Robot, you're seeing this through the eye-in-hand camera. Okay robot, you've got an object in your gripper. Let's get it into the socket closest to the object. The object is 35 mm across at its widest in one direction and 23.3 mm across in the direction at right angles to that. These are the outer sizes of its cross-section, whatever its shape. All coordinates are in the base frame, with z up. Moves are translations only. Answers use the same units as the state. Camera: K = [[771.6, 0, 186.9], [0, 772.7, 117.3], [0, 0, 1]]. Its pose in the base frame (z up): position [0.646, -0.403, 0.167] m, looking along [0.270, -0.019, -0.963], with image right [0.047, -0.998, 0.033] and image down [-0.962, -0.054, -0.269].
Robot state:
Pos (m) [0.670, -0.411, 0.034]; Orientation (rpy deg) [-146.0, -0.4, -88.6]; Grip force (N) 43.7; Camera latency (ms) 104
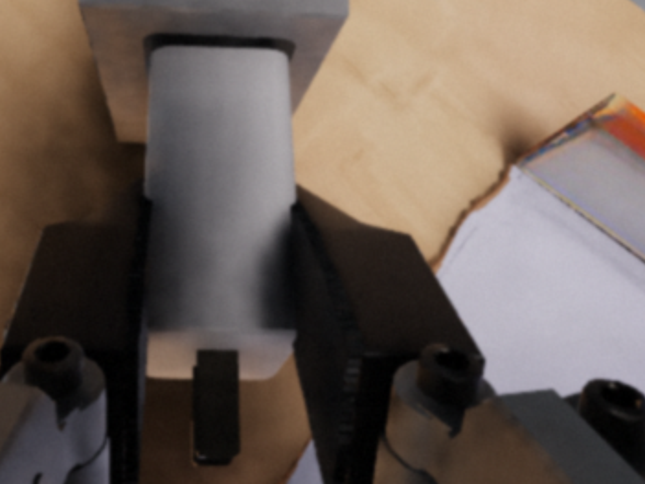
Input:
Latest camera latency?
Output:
104 ms
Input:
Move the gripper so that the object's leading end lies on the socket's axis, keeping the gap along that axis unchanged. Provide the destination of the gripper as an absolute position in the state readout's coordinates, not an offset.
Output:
[0.670, -0.411, 0.035]
